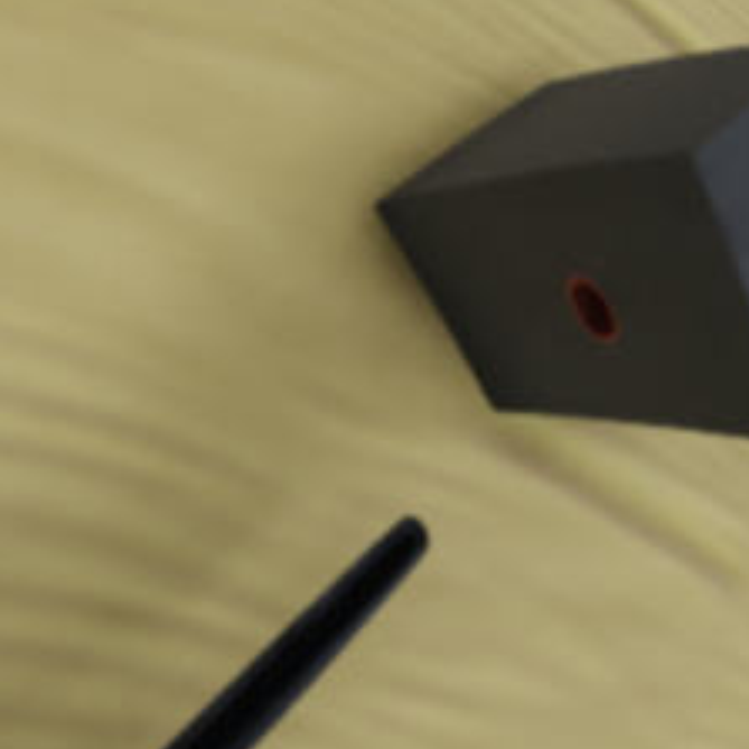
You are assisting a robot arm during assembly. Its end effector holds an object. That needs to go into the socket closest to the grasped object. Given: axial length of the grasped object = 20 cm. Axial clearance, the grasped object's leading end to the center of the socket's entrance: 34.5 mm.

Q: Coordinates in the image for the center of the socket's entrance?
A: x=592, y=309
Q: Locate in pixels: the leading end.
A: x=422, y=527
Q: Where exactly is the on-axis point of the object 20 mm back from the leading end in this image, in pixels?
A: x=289, y=661
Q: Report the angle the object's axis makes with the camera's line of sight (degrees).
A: 60°
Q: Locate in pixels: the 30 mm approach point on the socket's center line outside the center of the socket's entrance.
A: x=434, y=465
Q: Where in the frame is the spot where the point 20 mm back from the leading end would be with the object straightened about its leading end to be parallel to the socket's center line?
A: x=288, y=666
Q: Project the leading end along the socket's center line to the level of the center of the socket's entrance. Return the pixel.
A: x=603, y=342
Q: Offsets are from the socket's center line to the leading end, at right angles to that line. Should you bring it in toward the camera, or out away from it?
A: In toward the camera
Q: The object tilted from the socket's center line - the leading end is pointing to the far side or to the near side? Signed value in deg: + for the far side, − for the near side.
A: 4
